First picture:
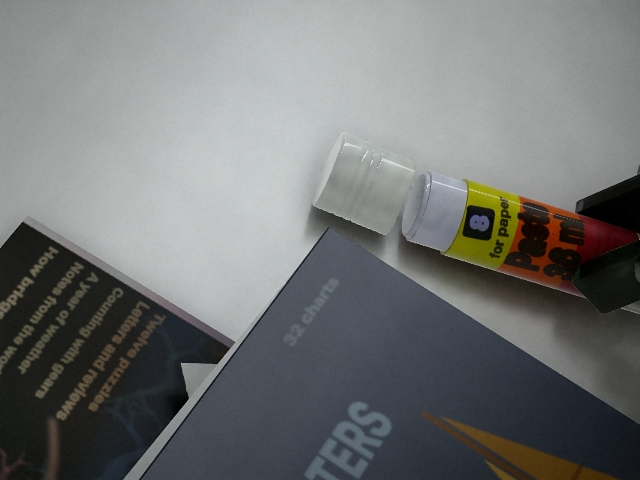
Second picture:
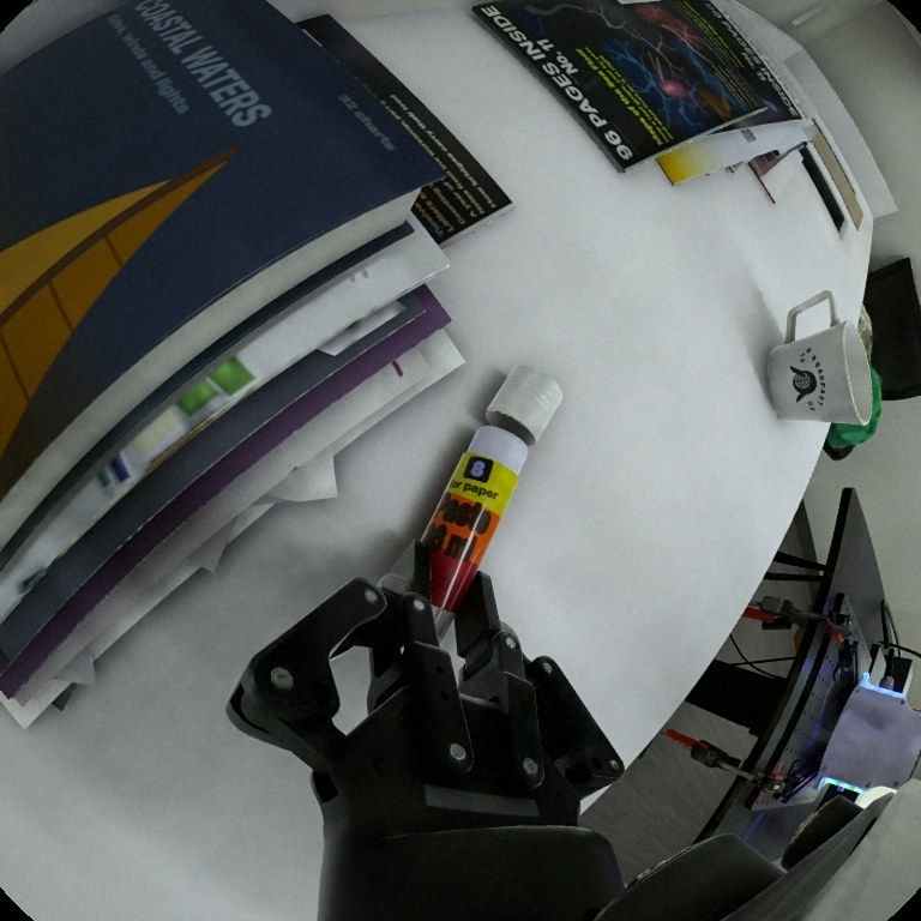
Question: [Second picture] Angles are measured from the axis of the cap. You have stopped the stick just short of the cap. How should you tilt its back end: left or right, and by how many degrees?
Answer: Left, 6.7°
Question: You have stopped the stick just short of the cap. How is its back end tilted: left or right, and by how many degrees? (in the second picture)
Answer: Right, 6.7°
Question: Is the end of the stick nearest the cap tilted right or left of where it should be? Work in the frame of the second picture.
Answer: left
